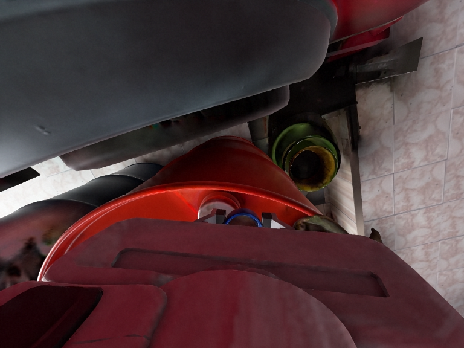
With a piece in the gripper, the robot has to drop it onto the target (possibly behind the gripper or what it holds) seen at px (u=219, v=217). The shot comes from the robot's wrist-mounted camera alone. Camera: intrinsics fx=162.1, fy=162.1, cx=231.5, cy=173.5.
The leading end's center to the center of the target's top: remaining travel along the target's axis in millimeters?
20 mm
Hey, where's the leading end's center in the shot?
(242, 223)
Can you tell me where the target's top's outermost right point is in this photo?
(240, 218)
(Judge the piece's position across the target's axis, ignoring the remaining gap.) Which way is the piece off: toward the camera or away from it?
Toward the camera, 7 mm.
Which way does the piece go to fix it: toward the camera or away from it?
Away from the camera, 7 mm.
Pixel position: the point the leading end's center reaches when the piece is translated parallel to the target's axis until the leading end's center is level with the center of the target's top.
(241, 214)
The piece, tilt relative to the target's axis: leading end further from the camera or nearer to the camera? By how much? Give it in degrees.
0 deg
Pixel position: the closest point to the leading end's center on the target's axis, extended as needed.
(217, 227)
